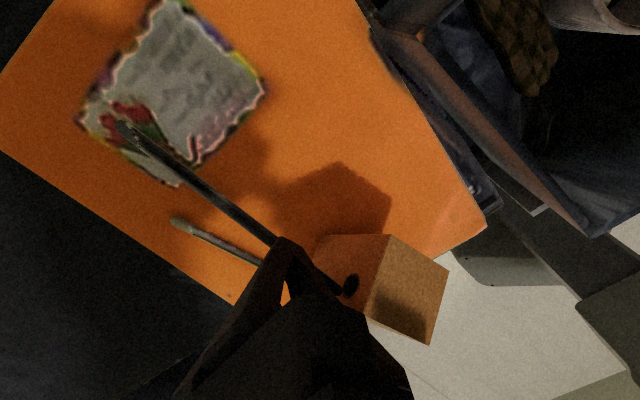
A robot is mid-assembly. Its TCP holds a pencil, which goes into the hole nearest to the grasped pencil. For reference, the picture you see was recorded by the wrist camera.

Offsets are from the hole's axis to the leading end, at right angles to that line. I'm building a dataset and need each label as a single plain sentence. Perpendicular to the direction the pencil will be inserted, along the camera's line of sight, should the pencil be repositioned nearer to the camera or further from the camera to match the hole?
It should be repositioned nearer to the camera.

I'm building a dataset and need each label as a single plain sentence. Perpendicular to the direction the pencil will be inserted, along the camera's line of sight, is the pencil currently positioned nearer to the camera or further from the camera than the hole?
It is positioned further from the camera.

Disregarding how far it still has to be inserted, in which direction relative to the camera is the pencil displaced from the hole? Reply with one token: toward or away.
away

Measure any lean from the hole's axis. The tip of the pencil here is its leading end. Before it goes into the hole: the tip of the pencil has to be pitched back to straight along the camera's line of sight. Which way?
Away from the lens

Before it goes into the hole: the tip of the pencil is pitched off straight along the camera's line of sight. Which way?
Toward the lens

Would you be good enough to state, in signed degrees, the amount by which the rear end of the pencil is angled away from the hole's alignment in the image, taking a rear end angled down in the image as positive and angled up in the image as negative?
-10.0°

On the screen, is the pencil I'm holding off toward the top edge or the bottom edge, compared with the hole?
bottom

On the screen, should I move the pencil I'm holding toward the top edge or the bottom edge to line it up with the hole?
top

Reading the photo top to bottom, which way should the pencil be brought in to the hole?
Toward the top
